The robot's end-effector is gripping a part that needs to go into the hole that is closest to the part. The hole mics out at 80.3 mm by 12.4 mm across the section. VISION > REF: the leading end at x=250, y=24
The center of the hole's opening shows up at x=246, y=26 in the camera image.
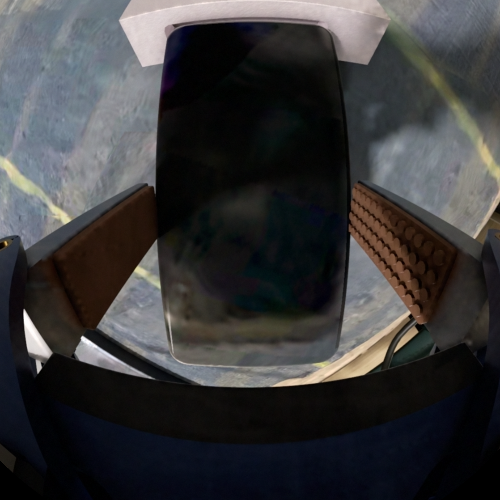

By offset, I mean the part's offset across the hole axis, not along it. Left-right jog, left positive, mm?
1.9 mm

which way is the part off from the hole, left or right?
right

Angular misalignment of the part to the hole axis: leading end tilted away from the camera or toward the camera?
Toward

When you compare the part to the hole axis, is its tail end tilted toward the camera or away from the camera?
Away

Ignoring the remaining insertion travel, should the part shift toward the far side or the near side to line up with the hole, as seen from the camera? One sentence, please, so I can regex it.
It should shift toward the far side.

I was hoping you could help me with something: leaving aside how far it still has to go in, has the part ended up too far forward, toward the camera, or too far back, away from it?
forward

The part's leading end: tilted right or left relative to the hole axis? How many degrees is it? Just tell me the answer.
Right, 1°

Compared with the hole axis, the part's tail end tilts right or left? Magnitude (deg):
Left, 1°

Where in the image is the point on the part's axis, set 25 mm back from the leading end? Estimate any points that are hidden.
x=251, y=64

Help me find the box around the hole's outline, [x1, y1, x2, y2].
[164, 16, 327, 42]

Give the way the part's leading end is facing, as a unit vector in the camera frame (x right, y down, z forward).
[-0.01, -1.00, -0.05]

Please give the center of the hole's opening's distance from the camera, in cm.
12.8 cm

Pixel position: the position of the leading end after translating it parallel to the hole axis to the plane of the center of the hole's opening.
x=250, y=22
